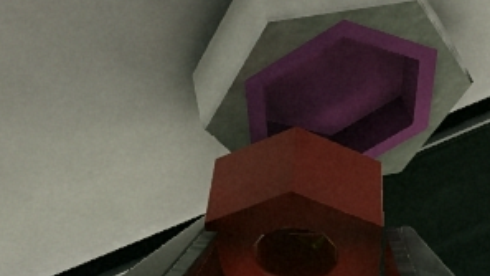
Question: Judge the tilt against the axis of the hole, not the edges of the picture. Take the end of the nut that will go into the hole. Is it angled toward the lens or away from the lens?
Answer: Away from the lens
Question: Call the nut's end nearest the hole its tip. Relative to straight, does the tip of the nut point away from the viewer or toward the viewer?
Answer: away
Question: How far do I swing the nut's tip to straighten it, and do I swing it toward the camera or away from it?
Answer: 4°, toward the camera
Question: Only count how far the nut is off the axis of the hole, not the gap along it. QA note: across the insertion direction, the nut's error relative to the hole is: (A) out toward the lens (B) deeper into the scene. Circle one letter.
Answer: B
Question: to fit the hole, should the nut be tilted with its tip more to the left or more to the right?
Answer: left
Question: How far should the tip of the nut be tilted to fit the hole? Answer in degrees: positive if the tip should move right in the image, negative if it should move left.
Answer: -14°
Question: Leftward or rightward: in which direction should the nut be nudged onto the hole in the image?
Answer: Rightward
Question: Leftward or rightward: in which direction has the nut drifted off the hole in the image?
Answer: Leftward
